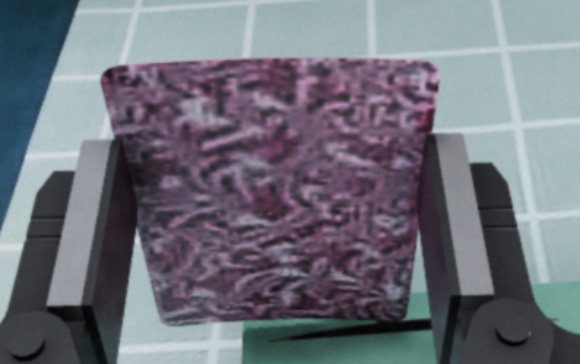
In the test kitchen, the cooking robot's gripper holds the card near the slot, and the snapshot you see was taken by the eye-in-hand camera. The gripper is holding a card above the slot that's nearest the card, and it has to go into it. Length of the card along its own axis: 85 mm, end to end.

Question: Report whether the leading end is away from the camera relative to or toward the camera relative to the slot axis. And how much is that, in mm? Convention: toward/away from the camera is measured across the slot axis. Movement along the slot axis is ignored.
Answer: 3.9 mm away
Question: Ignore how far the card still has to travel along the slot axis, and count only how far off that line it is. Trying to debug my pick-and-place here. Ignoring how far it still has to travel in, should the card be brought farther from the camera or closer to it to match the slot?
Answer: Closer
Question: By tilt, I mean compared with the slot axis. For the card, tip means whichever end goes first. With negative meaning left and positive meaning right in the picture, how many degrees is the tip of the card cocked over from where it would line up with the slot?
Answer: -5°
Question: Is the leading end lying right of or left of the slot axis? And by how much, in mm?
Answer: 29.0 mm left
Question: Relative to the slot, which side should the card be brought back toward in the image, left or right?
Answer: Right
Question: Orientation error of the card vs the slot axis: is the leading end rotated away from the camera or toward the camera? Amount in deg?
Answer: 4 degrees away
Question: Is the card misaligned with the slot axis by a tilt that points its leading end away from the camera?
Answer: yes
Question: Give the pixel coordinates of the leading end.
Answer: [284, 321]
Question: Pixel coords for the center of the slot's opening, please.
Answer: [412, 325]
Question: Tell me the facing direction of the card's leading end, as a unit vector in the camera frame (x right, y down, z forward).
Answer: [-0.02, 0.65, 0.76]
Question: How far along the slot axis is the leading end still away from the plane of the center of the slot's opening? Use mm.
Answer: 2.4 mm
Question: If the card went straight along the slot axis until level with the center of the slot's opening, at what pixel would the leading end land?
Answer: [285, 327]
